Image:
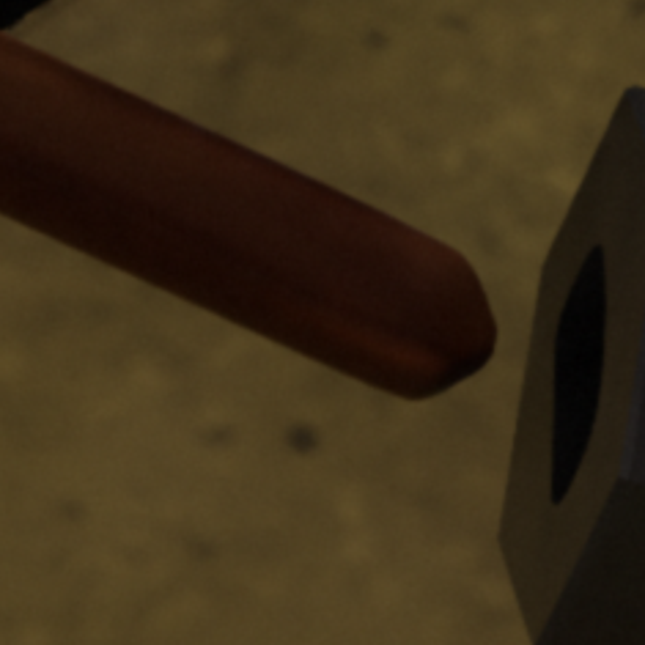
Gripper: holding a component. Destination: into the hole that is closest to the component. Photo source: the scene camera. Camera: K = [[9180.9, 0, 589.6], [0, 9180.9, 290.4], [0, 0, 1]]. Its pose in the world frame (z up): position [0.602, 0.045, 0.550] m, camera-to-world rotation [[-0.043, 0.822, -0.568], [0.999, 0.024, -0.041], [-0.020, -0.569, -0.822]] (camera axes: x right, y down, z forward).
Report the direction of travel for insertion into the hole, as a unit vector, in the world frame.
[0.00, 0.95, -0.31]
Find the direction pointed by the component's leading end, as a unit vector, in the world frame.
[0.16, 0.87, -0.46]
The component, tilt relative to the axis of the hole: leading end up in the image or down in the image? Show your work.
Leading end at (489, 350)
20 mm back along its center line: (213, 221)
If it were straight, that would be at (188, 288)
The difference has a component of 71.1 px up in the image
At about 15.74 px/mm, that's 71.1 / 15.74 = 4.5 mm
Its tail end leans asin(4.5 / 20) = 13° that way, so its leading end points down in the image
Final answer: down
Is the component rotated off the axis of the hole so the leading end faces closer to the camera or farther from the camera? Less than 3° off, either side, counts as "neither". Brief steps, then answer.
If it were straight, the component would be seen about 78° from end-on
It's seen about 76° from end-on
Its tail end leans 78 - 76 = 2° closer to the camera, so its leading end points farther from the camera
Final answer: neither
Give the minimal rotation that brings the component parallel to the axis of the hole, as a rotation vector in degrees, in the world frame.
[10, 3, 9]
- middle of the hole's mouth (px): (579, 368)
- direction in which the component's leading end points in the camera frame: [0.88, 0.41, 0.25]
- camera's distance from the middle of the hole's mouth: 58.9 cm
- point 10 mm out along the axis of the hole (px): (429, 337)
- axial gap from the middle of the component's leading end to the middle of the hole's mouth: 5.9 mm
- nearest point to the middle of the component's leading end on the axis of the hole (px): (490, 349)
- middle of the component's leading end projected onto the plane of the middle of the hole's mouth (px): (578, 368)
